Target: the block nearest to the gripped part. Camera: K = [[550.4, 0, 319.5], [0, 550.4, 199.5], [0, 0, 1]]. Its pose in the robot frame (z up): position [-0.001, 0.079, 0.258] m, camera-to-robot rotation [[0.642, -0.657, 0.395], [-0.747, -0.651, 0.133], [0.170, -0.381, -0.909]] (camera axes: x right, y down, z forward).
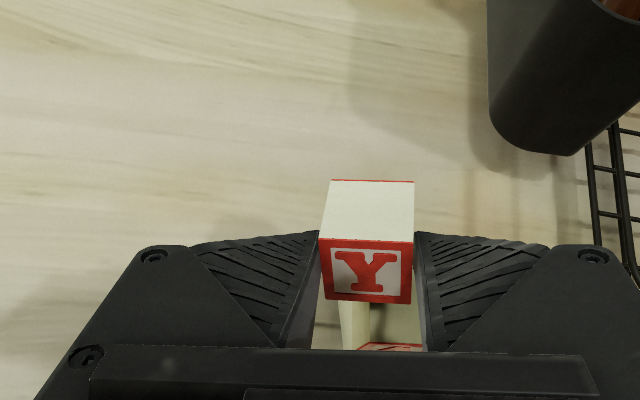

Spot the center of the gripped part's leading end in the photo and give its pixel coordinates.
(370, 269)
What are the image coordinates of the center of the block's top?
(406, 304)
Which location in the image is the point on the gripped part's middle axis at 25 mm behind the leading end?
(369, 217)
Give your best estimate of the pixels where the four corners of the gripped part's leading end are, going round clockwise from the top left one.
(335, 238), (412, 241), (411, 305), (325, 299)
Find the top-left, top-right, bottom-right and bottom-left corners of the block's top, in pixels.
(368, 263), (441, 268), (446, 347), (369, 343)
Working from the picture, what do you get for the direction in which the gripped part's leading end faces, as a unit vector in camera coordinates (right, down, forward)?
[0.08, 0.76, 0.65]
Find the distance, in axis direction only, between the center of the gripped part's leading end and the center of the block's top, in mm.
13.0 mm
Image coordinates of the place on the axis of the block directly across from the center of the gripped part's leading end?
(418, 297)
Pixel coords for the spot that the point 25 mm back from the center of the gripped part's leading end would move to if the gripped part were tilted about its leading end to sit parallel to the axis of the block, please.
(390, 248)
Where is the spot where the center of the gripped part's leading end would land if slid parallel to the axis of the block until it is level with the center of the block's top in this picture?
(362, 278)
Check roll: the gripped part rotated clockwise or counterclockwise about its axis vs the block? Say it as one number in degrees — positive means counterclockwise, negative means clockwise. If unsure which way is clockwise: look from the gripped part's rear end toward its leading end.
-8
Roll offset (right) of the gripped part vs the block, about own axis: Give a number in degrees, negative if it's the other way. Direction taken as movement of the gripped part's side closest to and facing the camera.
-8
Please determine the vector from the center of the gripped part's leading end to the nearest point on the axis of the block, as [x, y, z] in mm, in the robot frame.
[3.9, -19.1, 0.0]
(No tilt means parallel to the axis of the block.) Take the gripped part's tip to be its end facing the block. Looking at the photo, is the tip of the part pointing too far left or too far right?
It's pointing too far right.
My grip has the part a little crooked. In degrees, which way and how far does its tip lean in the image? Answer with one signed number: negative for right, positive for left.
-13°
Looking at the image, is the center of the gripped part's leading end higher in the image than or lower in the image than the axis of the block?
Higher
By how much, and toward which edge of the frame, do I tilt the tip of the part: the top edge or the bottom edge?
27° toward the top edge
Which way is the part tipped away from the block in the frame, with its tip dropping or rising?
dropping
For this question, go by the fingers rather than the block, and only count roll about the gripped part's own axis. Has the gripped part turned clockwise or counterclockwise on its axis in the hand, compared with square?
Clockwise
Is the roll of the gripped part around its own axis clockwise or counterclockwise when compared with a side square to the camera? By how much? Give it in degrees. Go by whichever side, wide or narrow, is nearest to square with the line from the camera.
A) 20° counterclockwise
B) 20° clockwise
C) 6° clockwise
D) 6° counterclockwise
C
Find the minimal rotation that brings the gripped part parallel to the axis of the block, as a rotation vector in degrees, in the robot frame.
[28, -11, 0]
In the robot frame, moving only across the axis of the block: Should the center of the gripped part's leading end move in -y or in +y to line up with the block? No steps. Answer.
-y
